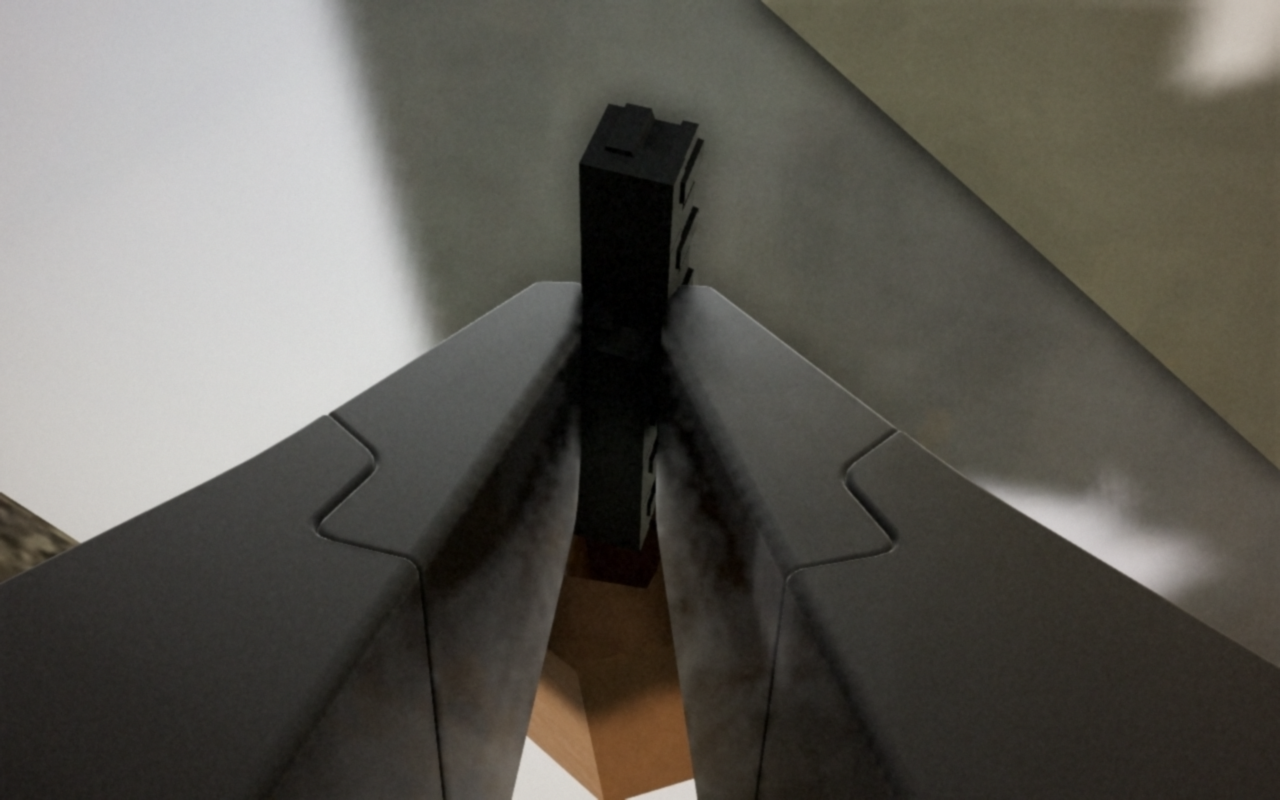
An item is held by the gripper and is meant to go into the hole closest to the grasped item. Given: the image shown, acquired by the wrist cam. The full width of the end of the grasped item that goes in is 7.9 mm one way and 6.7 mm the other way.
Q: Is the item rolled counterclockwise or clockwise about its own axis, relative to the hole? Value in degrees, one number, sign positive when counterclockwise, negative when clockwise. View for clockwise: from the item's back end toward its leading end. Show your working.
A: Across its leading end, its midline runs from [579, 505] to [650, 525]
Matched to the hole, that would run from [578, 507] to [650, 523]
So it's rolled about 4° clockwise
Answer: -4

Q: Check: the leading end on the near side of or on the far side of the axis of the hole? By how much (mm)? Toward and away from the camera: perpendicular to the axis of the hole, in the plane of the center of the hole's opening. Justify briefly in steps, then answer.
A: Leading end at [614, 515], hole at [614, 547]
Gap along the axis ≈ 1.8 mm
Pushed straight in, it lands at [616, 527]
Its miss has a component of 19.6 px to the far side
Scale that way ≈ 8.49 px/mm
Offset = 19.6 / 8.49 = 2.3 mm
Answer: Far side, 2.3 mm

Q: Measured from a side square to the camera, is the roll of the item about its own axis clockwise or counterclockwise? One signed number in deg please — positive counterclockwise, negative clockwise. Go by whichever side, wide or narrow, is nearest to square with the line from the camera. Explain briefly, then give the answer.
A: Across its leading end, its midline runs from [579, 505] to [650, 525]
Square to the camera, that would run from [577, 515] to [651, 516]
So it's rolled about 17° clockwise
Answer: -17

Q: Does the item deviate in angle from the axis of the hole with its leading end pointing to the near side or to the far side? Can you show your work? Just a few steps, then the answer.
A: If it were straight, the item would be seen about 38° from end-on
It's seen about 32° from end-on
Its back end leans 38 - 32 = 6° to the near side, so its leading end points to the far side
Answer: Far side

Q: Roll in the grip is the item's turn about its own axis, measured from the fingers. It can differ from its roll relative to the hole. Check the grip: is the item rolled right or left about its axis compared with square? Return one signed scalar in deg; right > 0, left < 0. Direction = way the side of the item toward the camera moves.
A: -16

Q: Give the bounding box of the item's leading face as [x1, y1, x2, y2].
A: [567, 477, 660, 555]

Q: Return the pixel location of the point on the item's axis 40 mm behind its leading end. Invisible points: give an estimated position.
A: [618, 209]

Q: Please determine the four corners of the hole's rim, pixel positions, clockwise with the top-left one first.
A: [580, 508], [670, 521], [651, 589], [557, 574]

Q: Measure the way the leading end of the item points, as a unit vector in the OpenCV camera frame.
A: [-0.02, 0.61, 0.79]

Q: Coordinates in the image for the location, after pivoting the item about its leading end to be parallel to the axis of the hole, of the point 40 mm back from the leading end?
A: [564, 175]

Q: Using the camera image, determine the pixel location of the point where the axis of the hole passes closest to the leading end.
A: [612, 535]
